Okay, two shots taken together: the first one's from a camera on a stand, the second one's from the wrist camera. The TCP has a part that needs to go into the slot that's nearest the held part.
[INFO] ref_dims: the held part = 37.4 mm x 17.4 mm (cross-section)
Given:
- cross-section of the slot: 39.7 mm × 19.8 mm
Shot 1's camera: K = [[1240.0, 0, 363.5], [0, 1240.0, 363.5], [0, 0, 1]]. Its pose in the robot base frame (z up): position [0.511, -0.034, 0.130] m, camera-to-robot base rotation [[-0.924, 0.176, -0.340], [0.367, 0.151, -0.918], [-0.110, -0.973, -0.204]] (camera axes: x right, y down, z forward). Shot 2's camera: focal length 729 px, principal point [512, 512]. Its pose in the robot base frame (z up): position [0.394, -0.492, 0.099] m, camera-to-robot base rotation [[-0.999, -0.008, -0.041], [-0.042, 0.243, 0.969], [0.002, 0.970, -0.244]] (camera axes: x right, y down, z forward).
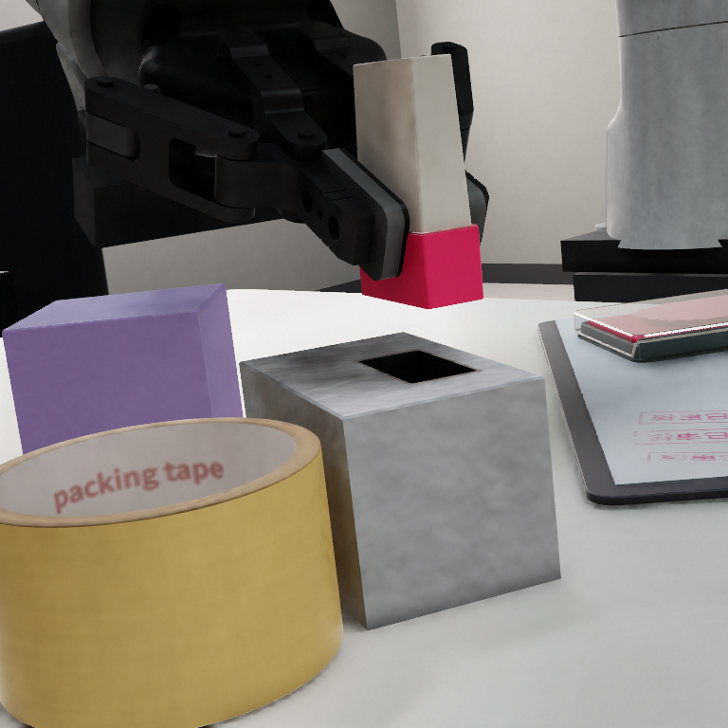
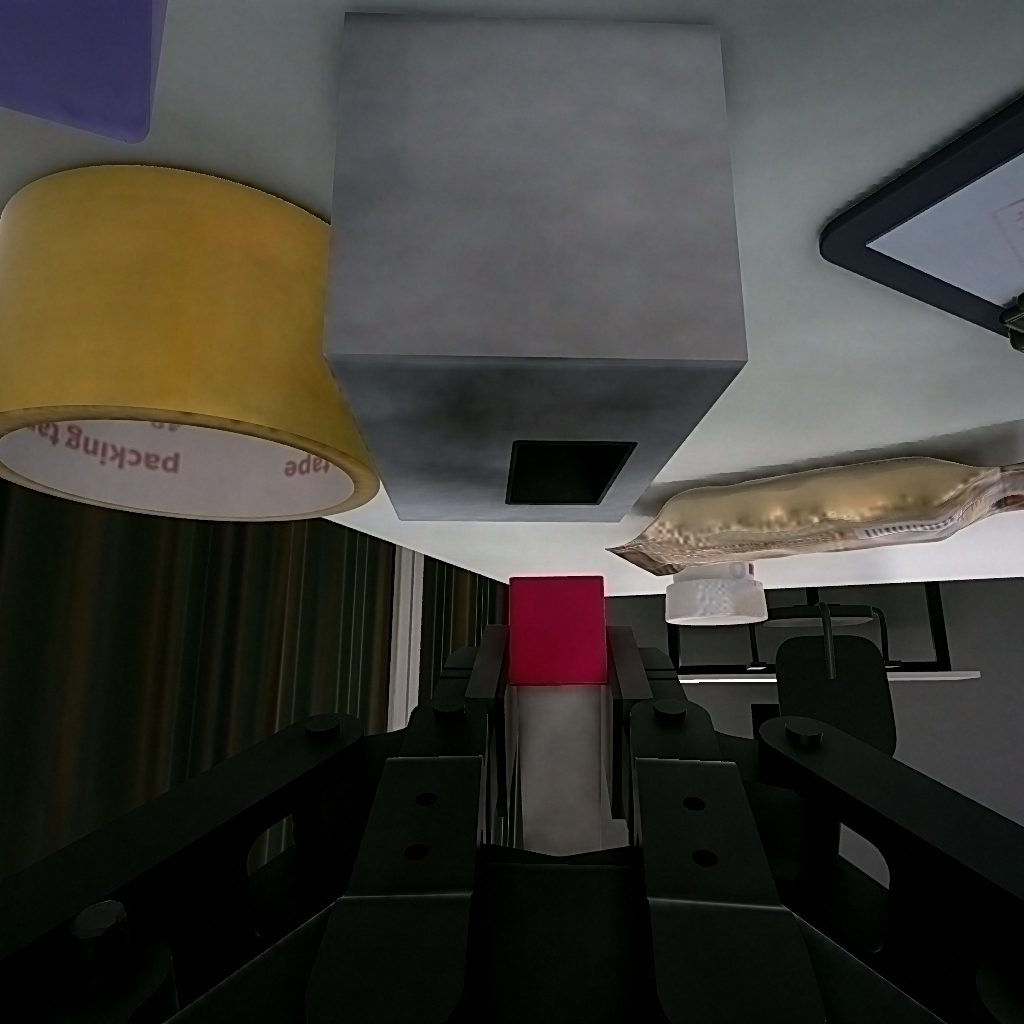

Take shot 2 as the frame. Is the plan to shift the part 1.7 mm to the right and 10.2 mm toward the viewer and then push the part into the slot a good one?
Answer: No. Twist the part 6 degrees clockwise, as seen from its rear end. Then make that move, and slide it straight in.
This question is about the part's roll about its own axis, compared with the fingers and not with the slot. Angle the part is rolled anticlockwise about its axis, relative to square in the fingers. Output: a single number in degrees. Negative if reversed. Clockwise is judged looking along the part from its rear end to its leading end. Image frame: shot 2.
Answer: 0
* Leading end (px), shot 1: [420, 296]
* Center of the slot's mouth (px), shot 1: [415, 365]
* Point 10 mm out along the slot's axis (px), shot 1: [411, 331]
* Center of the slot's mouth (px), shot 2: [562, 477]
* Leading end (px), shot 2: [556, 588]
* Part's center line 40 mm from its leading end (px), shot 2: [561, 791]
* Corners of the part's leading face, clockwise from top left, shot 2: [508, 576], [603, 575], [593, 597], [519, 598]
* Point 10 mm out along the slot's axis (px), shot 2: [563, 525]
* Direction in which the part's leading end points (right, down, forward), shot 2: [-0.01, -0.97, 0.22]
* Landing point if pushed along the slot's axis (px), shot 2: [554, 491]
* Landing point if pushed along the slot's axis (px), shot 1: [428, 372]
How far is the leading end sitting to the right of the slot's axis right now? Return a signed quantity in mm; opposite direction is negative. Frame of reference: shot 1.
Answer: 3.5
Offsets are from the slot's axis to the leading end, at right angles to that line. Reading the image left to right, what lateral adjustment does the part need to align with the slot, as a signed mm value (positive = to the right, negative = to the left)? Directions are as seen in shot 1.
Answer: -3.5 mm
